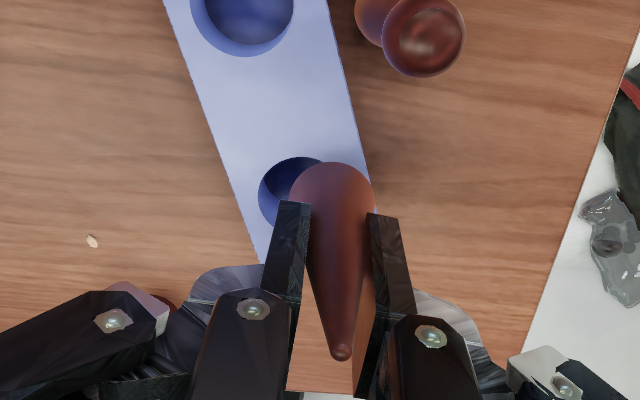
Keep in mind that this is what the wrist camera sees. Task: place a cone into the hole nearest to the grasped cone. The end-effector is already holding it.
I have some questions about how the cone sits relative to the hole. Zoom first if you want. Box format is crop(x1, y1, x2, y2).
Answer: crop(120, 10, 510, 400)
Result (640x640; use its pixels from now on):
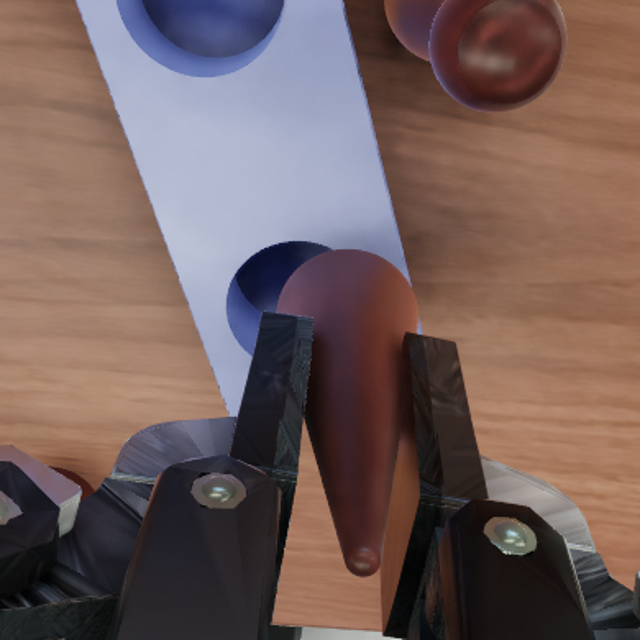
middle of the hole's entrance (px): (298, 308)
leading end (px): (347, 319)
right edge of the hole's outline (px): (369, 304)
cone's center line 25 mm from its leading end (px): (350, 367)
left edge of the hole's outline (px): (226, 312)
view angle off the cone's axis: 17 degrees
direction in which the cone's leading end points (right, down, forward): [0.00, -0.28, 0.96]
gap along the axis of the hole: 0.84 cm
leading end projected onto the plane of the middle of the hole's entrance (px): (344, 299)
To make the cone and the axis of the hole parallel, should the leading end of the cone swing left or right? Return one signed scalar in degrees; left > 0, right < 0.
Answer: 1
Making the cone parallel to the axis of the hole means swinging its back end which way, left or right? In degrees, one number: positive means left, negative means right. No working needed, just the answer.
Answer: -1
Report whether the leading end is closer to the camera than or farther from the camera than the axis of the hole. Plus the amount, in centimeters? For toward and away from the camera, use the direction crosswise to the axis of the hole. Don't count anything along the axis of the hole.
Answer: 0.14 cm closer
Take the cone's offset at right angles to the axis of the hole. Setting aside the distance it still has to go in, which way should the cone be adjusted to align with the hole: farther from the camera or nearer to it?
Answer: Farther
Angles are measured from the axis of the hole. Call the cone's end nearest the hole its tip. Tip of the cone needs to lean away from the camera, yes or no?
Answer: No
